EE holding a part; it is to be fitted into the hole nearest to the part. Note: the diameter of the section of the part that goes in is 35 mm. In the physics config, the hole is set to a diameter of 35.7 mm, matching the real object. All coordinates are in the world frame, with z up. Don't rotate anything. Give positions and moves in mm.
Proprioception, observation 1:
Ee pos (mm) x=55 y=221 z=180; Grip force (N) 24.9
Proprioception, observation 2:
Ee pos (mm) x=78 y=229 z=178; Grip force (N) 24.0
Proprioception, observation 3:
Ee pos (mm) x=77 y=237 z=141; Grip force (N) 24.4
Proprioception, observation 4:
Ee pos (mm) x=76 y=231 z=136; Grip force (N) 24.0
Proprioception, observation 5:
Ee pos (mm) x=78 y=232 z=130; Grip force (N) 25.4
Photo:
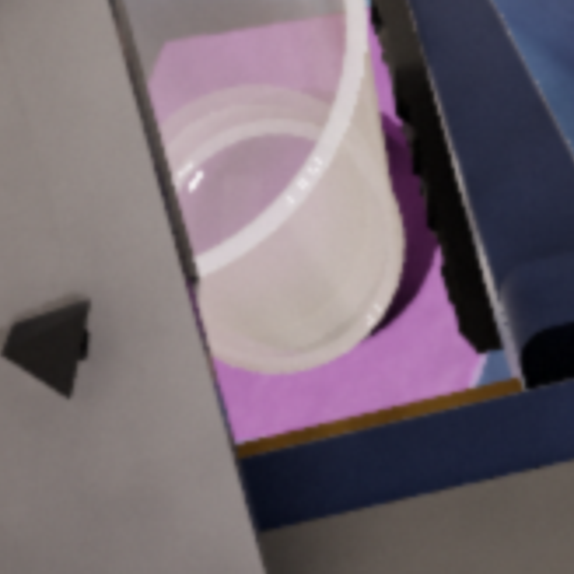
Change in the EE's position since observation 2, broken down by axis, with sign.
x=0 y=3 z=-48
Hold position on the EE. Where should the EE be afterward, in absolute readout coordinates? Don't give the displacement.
x=78 y=232 z=130
